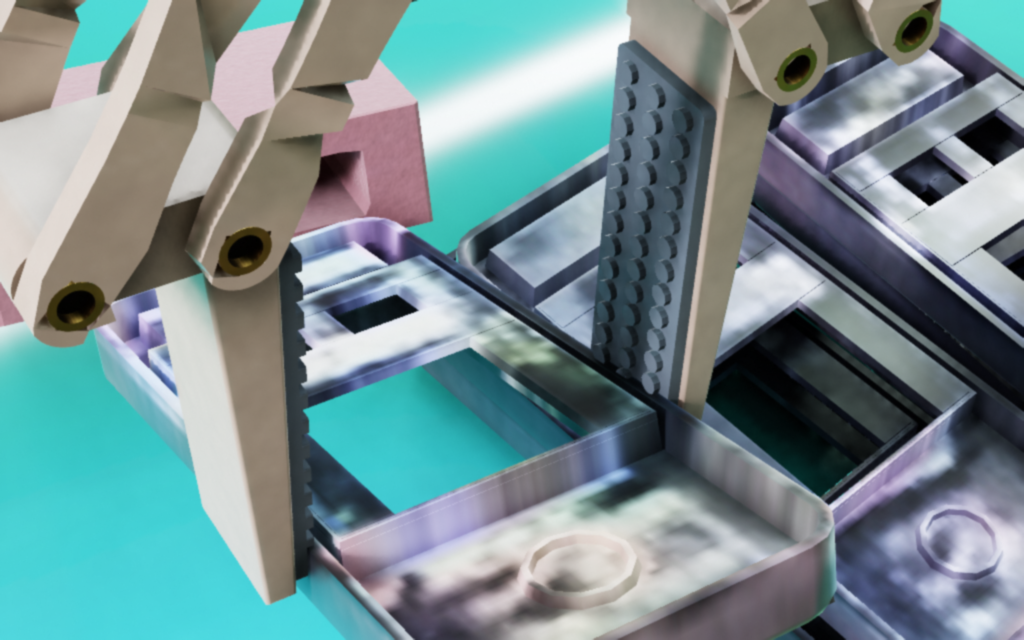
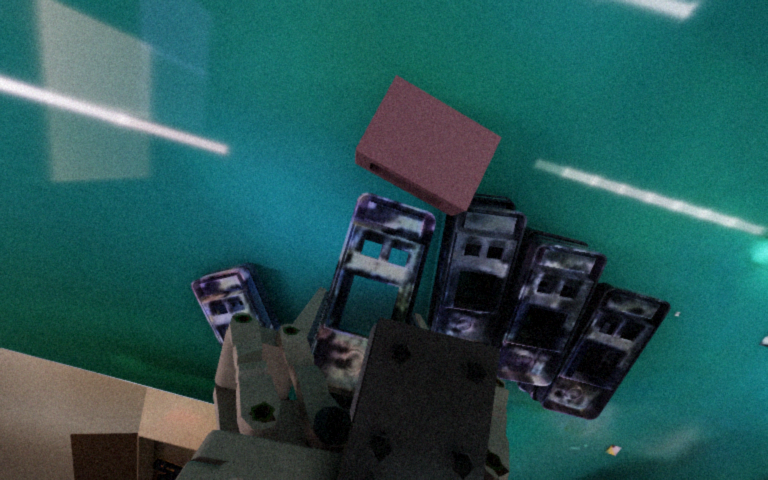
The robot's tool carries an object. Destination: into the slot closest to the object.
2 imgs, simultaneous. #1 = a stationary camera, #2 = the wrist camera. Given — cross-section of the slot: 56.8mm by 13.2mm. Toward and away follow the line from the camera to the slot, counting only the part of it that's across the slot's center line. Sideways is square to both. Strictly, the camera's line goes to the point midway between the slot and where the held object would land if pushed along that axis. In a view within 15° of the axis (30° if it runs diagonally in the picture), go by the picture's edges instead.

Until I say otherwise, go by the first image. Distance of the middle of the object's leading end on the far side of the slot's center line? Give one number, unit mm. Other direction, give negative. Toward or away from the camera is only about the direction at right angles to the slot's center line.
8.9
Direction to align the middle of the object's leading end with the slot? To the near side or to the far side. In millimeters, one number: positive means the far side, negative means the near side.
-8.9
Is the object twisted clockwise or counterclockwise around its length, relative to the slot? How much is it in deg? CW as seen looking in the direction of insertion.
0°
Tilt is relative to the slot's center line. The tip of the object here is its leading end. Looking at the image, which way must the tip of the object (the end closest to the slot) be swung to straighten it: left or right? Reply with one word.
right
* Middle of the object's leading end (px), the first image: (239, 288)
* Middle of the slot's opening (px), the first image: (212, 217)
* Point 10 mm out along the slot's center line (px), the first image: (225, 239)
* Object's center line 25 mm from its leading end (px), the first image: (300, 339)
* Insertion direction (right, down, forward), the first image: [-0.34, -0.42, 0.84]
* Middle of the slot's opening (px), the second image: (407, 186)
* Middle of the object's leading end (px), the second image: (398, 204)
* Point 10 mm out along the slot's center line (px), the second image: (400, 199)
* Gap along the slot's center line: 11.4 mm
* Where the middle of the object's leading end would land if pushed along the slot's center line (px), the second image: (405, 190)
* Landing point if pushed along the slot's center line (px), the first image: (225, 262)
